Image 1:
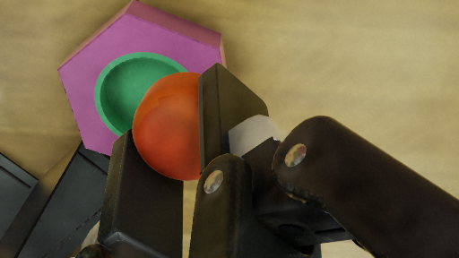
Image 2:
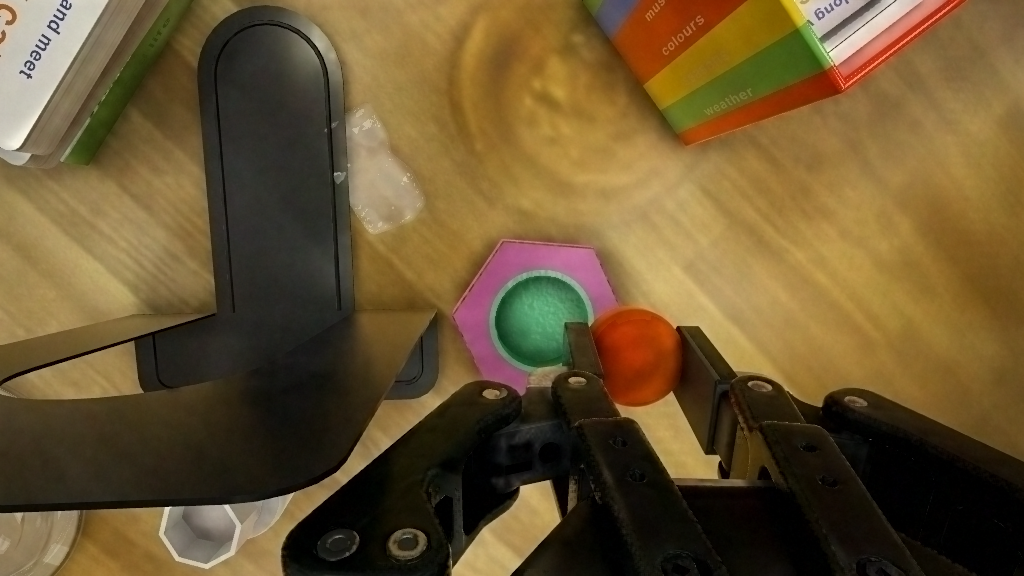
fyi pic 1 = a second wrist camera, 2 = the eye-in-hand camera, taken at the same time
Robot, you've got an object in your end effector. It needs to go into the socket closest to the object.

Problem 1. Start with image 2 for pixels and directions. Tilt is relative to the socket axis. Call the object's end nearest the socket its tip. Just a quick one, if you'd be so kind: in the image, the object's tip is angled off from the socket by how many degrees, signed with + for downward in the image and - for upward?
+4°
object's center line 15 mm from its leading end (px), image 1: (181, 144)
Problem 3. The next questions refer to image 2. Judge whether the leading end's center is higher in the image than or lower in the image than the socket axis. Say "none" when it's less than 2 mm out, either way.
lower
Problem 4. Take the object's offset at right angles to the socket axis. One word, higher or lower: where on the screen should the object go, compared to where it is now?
higher
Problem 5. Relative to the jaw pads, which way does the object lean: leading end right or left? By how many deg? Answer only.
left, 2°
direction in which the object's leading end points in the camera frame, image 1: [0.09, -0.50, 0.86]
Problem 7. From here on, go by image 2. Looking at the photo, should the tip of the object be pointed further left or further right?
It should be pointed further left.
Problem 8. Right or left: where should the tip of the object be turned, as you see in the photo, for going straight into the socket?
left
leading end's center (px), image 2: (627, 352)
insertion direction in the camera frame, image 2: [-0.05, -0.13, 0.99]
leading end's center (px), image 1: (190, 117)
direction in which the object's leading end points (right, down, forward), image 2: [-0.02, -0.07, 1.00]
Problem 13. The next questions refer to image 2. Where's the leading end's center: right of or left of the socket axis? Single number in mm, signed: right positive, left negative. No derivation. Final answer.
23.5
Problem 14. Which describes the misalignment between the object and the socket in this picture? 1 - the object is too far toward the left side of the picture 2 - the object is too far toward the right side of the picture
2
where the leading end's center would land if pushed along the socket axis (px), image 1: (199, 68)
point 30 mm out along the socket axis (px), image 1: (132, 147)
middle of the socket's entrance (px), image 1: (147, 102)
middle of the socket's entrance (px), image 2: (541, 322)
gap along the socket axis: 34.8 mm
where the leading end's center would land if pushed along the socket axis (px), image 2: (603, 329)
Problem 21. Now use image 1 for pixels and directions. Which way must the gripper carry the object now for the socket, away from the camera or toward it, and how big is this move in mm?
Away from the camera, 18.7 mm.
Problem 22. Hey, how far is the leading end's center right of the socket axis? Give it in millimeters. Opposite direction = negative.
14.6
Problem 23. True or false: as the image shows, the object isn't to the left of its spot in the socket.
True
